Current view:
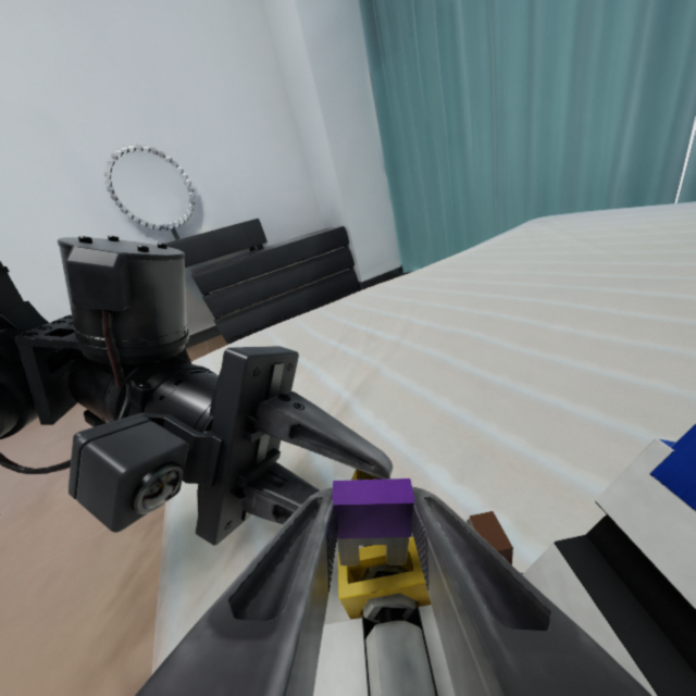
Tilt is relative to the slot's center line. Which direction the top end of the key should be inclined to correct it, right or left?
It should be inclined to the left.

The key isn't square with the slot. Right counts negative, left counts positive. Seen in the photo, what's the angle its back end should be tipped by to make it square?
10°

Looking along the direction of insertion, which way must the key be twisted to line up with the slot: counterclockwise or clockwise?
counterclockwise

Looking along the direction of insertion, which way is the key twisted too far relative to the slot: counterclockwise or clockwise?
clockwise

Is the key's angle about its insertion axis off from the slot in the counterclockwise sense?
No.

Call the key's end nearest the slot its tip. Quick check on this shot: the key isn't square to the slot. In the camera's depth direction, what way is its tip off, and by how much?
Away from the camera, 5°

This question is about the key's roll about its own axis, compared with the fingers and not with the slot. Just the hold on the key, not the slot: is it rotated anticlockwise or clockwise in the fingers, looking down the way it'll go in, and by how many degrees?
Anticlockwise, 2°

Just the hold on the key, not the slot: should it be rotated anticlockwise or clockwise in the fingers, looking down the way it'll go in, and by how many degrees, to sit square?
Clockwise, 2°

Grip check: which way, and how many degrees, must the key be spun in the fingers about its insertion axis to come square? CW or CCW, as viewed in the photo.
CW 2°

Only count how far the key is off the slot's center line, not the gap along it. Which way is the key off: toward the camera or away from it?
Away from the camera, 1 mm.

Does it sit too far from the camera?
Yes.

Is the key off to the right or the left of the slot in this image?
The left

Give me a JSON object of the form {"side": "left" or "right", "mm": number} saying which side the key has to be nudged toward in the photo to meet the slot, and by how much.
{"side": "right", "mm": 2}

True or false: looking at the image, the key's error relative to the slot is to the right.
False
